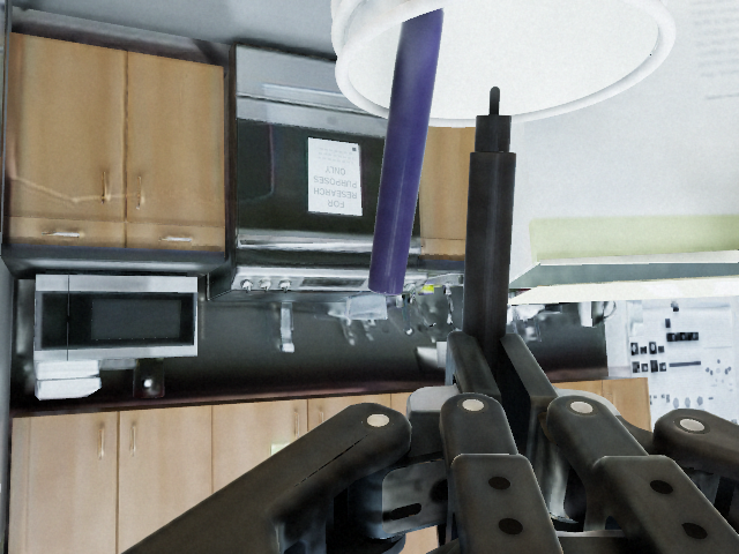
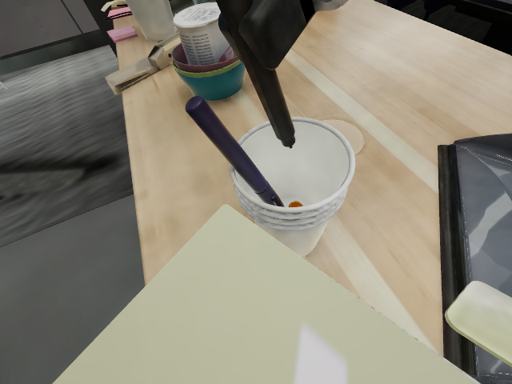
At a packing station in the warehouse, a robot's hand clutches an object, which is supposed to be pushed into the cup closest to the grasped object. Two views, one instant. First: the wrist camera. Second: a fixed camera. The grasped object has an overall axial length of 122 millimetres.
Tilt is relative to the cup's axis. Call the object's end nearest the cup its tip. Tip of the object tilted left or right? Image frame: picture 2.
Right
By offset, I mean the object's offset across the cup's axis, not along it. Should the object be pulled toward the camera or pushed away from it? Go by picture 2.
pulled
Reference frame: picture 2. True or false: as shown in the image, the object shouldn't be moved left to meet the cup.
False
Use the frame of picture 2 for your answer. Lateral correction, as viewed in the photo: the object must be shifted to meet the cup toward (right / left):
Left
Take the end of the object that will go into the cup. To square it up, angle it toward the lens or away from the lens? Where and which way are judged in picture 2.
Toward the lens
